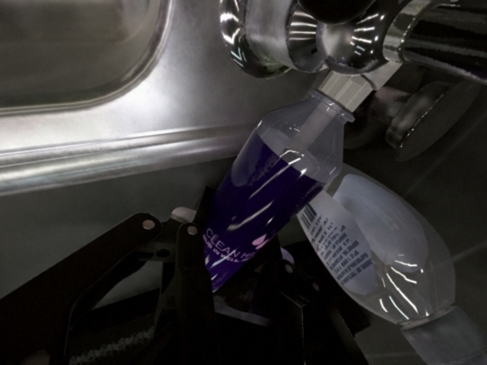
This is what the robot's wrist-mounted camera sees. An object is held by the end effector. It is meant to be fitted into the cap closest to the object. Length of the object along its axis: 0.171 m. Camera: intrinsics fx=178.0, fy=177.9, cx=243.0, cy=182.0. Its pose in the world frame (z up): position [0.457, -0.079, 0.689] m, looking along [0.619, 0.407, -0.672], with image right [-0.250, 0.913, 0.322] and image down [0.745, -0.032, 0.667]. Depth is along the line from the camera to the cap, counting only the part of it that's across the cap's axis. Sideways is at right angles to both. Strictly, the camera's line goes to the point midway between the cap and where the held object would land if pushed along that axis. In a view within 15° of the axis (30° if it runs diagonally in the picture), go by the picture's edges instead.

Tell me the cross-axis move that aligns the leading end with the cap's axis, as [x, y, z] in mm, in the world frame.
[0.2, 1.0, -2.0]

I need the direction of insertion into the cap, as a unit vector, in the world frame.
[-0.96, 0.27, 0.05]

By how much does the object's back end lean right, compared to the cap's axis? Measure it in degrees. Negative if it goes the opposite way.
+1

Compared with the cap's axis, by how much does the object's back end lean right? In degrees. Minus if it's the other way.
+1

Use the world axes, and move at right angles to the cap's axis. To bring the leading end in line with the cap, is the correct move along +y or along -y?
+y

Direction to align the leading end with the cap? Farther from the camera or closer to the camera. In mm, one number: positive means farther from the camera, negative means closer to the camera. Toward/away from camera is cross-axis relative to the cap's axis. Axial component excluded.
+2.1

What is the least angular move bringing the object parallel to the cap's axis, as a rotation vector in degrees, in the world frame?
[0, 1, 0]

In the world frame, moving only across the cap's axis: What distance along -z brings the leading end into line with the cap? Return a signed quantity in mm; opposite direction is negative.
+2.0

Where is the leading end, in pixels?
[353, 77]

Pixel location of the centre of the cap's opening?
[353, 74]

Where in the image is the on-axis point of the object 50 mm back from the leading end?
[280, 167]

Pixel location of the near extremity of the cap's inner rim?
[357, 69]

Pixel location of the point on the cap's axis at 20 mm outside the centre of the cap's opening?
[319, 115]

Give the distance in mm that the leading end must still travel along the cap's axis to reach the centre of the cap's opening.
1.2 mm

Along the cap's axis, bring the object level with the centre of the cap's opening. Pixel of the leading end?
[355, 74]
